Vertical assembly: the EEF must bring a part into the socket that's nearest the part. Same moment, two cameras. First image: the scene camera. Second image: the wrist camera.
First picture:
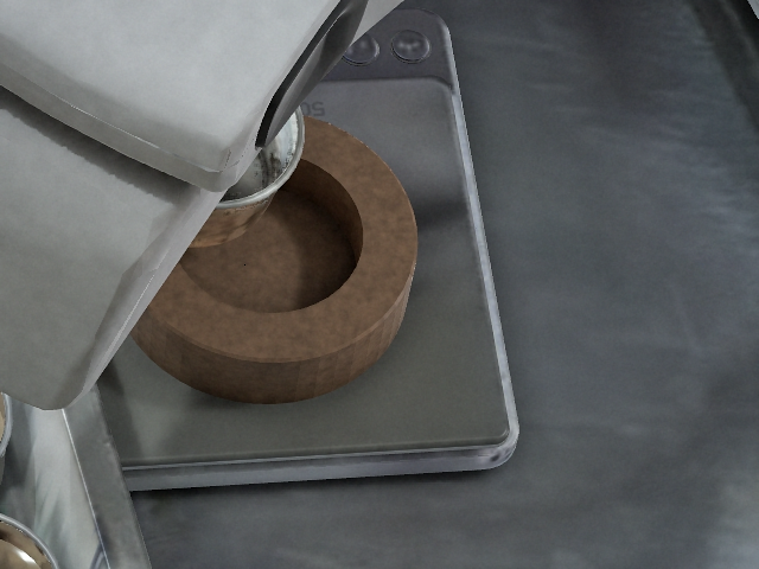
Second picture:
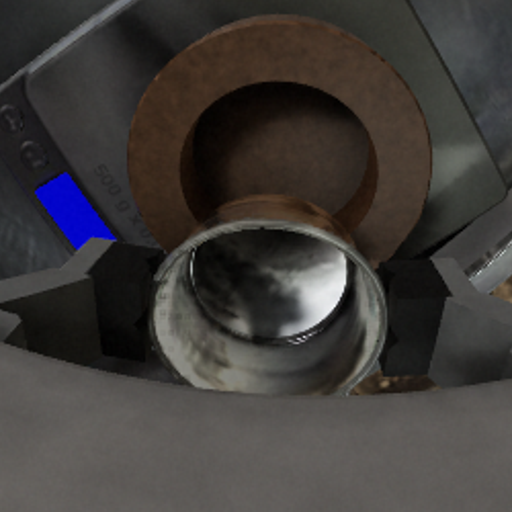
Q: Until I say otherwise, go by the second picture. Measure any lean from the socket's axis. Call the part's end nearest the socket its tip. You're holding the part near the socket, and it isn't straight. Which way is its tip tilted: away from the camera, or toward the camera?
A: away

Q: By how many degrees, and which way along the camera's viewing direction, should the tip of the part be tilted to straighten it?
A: 9.9° toward the camera

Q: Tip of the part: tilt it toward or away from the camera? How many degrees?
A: Toward, 9.9°

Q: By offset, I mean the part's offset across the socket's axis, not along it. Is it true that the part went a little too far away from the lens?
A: Yes
